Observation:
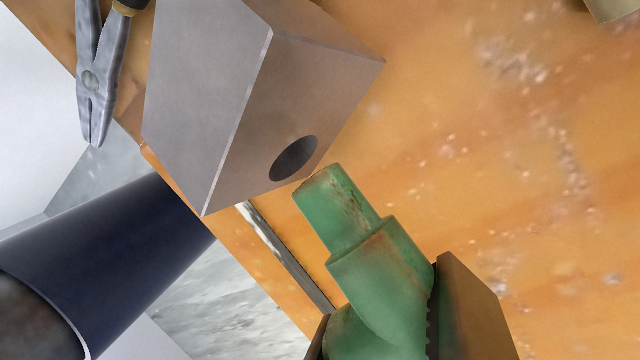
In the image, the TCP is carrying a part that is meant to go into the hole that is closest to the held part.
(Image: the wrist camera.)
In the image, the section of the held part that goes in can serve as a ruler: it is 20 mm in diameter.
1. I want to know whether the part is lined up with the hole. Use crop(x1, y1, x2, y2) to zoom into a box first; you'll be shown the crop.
crop(210, 70, 500, 360)
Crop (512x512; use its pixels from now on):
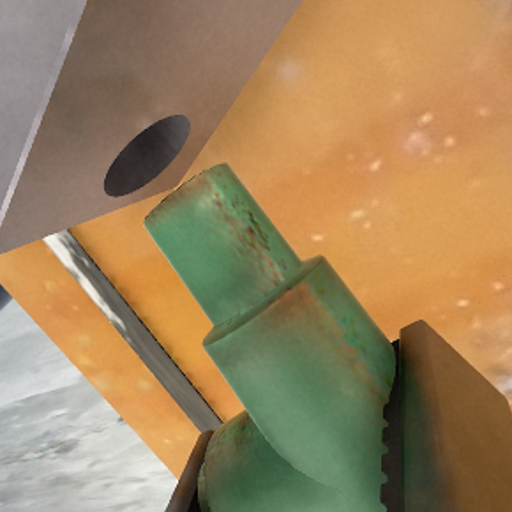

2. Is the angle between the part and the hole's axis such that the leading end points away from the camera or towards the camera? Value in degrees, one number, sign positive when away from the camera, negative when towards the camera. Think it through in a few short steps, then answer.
If it were straight, the part would be seen about 73° from end-on
It's seen about 80° from end-on
Its tail end leans 80 - 73 = 7° away from the camera, so its leading end points towards the camera
Final answer: -7

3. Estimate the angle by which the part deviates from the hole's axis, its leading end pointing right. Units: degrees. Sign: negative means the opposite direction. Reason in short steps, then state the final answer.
Leading end at (184, 193)
50 mm back along its center line: (353, 421)
If it were straight, that would be at (387, 409)
The difference has a component of 33.4 px left
At about 5.97 px/mm, that's 33.4 / 5.97 = 5.6 mm
Its tail end leans asin(5.6 / 50) = 6° that way, so its leading end points right
Final answer: 6

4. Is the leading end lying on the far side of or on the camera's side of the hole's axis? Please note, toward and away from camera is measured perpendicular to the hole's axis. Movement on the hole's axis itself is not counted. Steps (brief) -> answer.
Leading end at (184, 193), hole at (148, 157)
Gap along the axis ≈ 13.2 mm
Pushed straight in, it lands at (141, 146)
Its miss has a component of 12.8 px towards the camera
Scale that way ≈ 1.96 px/mm
Offset = 12.8 / 1.96 = 6.5 mm
Final answer: Camera's side
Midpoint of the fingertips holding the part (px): (327, 416)
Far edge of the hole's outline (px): (162, 171)
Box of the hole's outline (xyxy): [103, 114, 190, 196]
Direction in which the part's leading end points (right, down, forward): [-0.59, -0.79, 0.16]
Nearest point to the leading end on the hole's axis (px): (189, 201)
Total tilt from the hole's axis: 9 deg
